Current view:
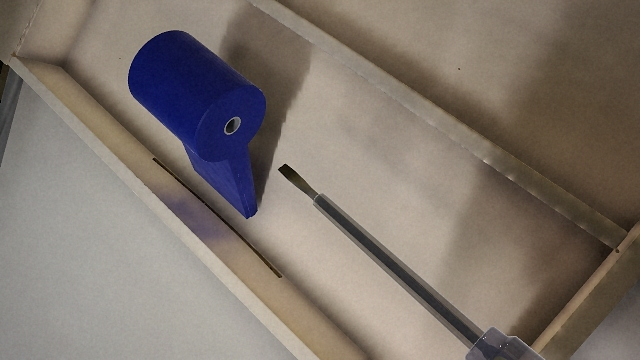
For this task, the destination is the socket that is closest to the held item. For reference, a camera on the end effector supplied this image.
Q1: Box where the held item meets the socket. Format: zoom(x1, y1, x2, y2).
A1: zoom(160, 80, 400, 320)
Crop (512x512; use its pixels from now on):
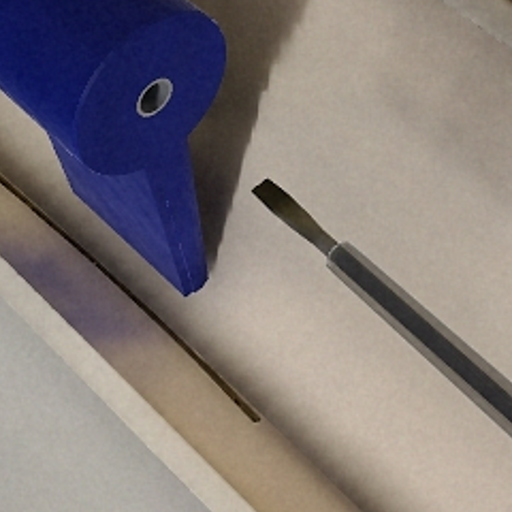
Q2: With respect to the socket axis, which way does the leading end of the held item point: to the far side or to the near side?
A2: far side
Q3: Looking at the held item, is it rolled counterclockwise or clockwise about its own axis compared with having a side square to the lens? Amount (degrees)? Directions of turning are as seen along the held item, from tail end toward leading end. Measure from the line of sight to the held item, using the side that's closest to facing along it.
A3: Hard to tell from this view: probably between 45.0° clockwise and 17.0° clockwise. I'd look again from closer, or from another side.
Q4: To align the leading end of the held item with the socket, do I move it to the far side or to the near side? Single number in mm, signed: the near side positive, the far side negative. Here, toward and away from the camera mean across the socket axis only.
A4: -7.0
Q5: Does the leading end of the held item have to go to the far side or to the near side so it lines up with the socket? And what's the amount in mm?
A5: far side, 7.0 mm
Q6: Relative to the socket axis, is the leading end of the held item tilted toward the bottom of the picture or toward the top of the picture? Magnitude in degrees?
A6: up, 1.3°
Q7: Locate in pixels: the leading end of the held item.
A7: (259, 184)
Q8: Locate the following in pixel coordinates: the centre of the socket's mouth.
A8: (154, 97)
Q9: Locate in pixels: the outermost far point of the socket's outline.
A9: (162, 104)
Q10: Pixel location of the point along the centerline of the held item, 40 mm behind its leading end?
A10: (491, 391)
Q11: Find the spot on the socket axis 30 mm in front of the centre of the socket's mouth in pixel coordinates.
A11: (302, 222)
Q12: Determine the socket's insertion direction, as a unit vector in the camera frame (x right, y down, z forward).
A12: [-0.71, -0.59, 0.39]
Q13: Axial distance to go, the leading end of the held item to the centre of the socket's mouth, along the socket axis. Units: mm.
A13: 25.2 mm
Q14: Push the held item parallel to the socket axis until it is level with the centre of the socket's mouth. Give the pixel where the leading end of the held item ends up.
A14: (133, 78)
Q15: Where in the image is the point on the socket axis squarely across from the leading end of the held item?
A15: (277, 201)
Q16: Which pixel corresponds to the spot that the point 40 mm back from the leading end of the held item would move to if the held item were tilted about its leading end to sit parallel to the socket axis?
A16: (498, 387)
